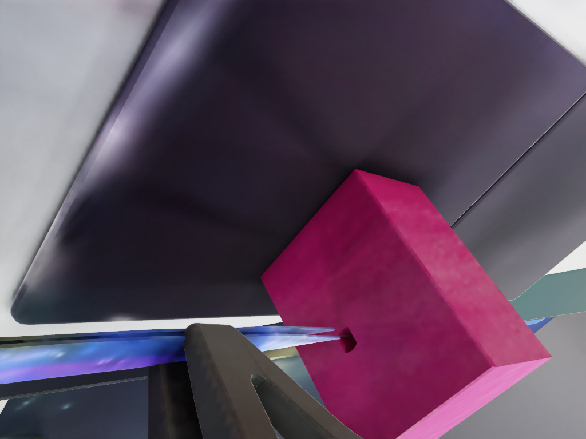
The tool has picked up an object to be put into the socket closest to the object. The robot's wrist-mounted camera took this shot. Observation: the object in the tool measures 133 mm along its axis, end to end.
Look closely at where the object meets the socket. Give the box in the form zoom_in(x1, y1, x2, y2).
zoom_in(260, 290, 380, 410)
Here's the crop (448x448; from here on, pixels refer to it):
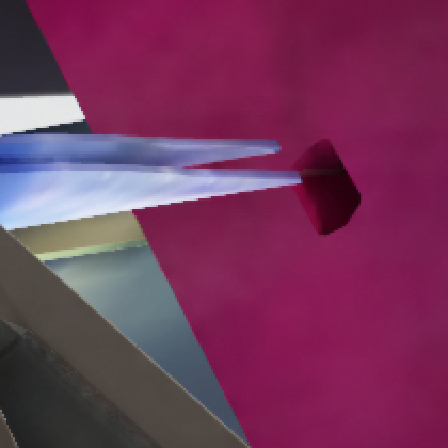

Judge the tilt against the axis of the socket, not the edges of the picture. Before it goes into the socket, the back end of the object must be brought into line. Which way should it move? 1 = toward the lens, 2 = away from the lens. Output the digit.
2

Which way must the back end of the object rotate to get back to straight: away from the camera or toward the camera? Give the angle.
Away from the camera, 17°

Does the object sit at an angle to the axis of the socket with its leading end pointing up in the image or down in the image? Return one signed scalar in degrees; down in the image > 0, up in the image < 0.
-1

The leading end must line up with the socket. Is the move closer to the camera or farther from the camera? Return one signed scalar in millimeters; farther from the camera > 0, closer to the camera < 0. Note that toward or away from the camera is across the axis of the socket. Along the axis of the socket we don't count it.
-2.2

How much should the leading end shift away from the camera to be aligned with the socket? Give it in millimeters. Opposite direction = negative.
-2.2
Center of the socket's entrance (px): (324, 188)
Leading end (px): (286, 161)
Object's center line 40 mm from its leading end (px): (71, 180)
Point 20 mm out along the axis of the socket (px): (170, 199)
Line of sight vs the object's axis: 23°
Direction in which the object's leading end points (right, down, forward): [0.45, 0.14, 0.88]
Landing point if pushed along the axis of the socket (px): (303, 160)
